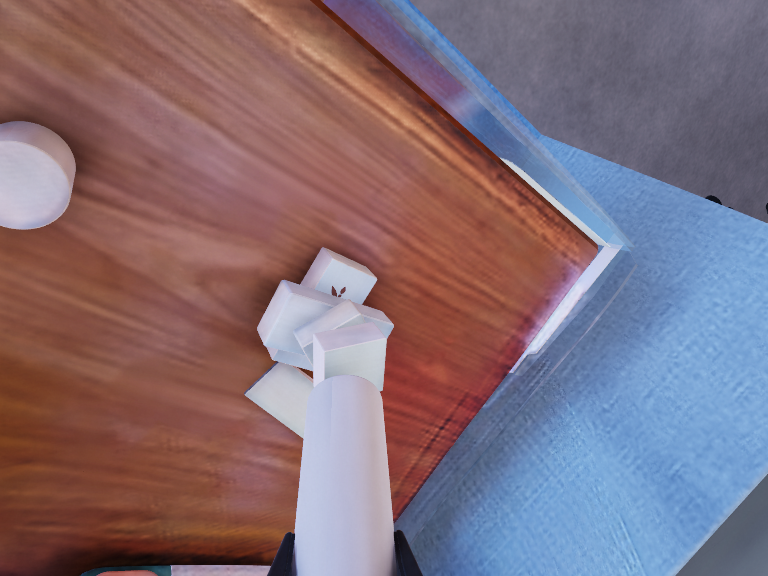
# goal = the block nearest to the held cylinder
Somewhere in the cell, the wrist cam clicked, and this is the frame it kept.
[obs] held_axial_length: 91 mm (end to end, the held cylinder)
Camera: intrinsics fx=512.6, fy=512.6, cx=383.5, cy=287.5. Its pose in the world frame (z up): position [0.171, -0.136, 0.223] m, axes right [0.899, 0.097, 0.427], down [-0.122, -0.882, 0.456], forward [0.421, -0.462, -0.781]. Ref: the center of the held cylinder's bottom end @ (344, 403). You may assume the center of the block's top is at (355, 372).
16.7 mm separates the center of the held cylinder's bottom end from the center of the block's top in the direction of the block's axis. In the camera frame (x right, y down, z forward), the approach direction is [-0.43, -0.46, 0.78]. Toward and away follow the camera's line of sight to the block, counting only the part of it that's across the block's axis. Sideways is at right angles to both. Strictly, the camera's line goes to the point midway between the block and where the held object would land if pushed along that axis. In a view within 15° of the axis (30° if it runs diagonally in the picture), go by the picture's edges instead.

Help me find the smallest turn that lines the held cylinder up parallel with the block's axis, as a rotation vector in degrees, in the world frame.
[-2, 21, 0]
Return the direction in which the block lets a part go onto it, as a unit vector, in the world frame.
[0.00, 0.00, -1.00]
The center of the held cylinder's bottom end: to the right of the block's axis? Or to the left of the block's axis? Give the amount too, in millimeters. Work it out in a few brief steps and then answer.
Leading end at (344, 403), block at (355, 372)
Gap along the axis ≈ 16.7 mm
Pushed straight on, it lands at (330, 378)
Its miss has a component of 24.2 px left
Scale that way ≈ 2.34 px/mm
Offset = 24.2 / 2.34 = 10.3 mm
So: 10.3 mm left
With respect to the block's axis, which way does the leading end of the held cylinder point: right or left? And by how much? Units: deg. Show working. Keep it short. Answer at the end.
Leading end at (344, 403)
50 mm back along its center line: (347, 510)
If it were straight, that would be at (401, 499)
The difference has a component of 51.6 px left
At about 3.18 px/mm, that's 51.6 / 3.18 = 16.2 mm
Its tail end leans asin(16.2 / 50) = 19° that way, so its leading end points right
So: 19° right
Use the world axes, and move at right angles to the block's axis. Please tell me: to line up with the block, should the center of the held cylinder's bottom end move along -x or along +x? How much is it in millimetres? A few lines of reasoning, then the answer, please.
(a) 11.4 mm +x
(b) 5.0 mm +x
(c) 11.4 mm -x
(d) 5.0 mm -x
Move right ≈ 10.3 mm, along [0.88, 0.47, 0.00]
Move to the far side ≈ 4.9 mm, along [0.47, -0.88, 0.00]
x: 10.3 × 0.88 + 4.9 × 0.47 = 11.4 mm
So: a
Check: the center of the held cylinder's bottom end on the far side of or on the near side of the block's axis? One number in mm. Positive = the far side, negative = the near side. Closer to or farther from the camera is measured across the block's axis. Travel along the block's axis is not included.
-4.9
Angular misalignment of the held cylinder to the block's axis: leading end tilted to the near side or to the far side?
far side
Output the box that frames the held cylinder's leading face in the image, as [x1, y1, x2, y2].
[307, 373, 382, 430]
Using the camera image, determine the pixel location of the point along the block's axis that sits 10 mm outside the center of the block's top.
(364, 386)
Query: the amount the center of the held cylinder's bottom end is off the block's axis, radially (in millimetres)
11.5
